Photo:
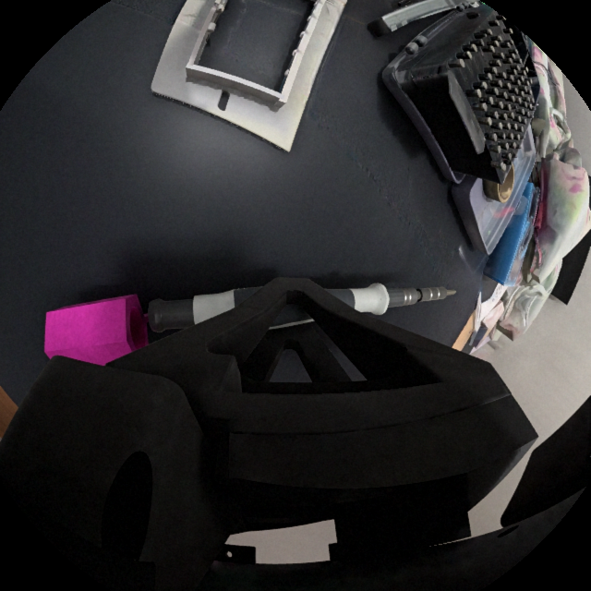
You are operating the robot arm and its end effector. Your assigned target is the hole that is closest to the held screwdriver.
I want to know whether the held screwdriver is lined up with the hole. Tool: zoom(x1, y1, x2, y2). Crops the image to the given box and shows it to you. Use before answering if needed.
zoom(110, 250, 240, 380)
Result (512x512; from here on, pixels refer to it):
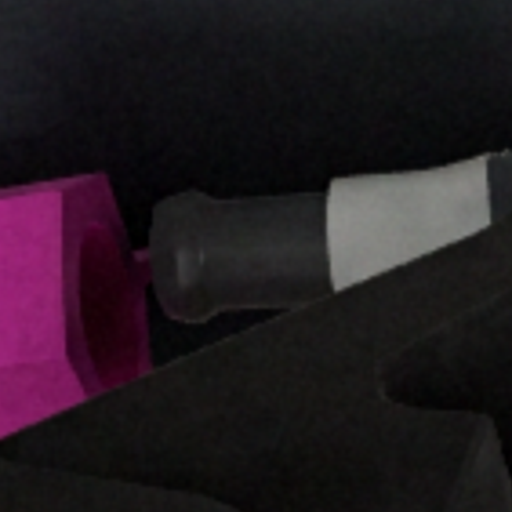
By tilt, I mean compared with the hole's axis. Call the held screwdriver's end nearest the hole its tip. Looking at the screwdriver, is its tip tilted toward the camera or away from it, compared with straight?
away
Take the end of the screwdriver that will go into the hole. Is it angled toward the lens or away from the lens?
Away from the lens
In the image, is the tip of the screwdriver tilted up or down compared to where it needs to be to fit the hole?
up
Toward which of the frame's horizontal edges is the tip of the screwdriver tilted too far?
Toward the top edge
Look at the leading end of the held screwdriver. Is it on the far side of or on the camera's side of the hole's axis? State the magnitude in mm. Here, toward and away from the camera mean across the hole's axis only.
far side, 7.6 mm
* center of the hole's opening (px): (110, 313)
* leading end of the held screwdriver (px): (168, 257)
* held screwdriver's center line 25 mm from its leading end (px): (402, 242)
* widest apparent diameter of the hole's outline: 182 px
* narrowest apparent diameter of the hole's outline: 54 px
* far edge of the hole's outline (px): (134, 307)
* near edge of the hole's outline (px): (81, 319)
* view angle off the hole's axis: 72°
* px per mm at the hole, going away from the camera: 3.1
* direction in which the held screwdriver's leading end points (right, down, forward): [-0.96, 0.07, -0.26]
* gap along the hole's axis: 4.9 mm
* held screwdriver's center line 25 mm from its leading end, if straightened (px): (400, 222)
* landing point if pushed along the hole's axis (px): (125, 264)
